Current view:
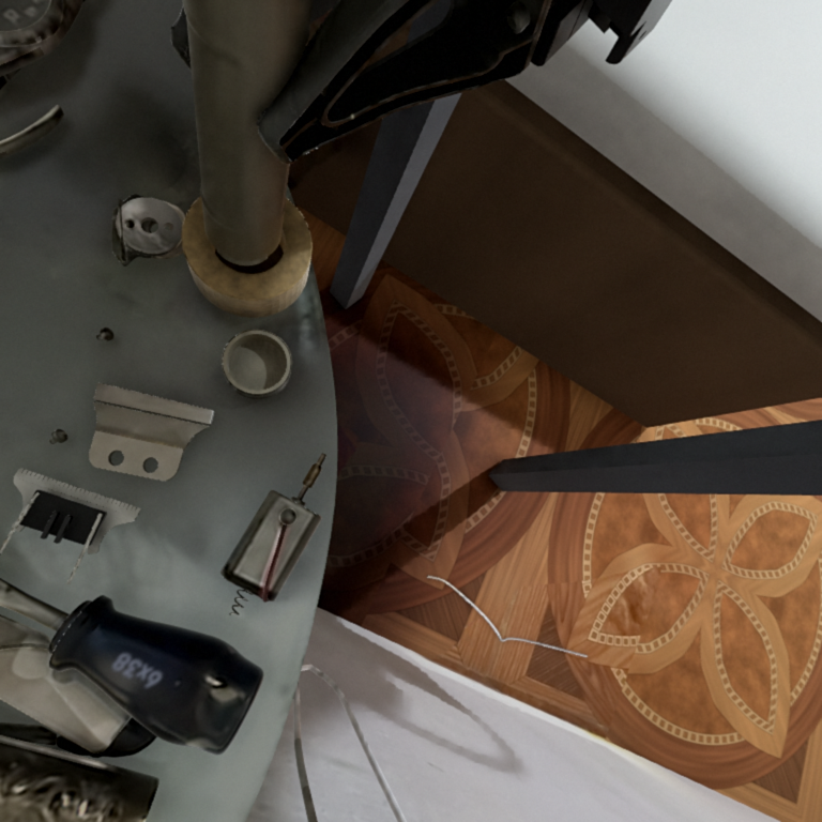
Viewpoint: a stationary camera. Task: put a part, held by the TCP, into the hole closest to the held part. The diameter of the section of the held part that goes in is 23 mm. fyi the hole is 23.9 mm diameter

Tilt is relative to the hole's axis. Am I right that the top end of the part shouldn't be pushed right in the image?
Yes

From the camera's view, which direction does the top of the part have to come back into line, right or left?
Left

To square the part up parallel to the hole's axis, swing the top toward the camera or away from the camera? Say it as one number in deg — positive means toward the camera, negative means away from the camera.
8

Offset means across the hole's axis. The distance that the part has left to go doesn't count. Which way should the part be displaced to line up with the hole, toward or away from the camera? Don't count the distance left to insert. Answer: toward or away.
away

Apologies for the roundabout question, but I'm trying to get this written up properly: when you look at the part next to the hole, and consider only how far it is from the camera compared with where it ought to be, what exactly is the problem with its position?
It's too close to the camera

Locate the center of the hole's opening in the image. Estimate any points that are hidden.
(248, 239)

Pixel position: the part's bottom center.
(243, 240)

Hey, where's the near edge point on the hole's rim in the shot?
(252, 274)

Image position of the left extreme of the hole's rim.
(210, 239)

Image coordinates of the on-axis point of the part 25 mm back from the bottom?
(244, 188)

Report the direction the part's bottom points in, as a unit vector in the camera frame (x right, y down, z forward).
[-0.31, 0.28, 0.91]

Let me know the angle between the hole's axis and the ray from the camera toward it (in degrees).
26

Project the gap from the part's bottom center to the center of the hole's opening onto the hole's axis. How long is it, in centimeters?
0.23 cm

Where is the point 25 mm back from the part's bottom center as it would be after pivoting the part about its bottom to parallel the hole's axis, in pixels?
(238, 199)

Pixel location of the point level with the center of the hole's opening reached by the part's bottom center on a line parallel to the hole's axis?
(243, 243)

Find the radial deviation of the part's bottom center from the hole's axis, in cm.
0.22

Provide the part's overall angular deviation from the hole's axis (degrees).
9
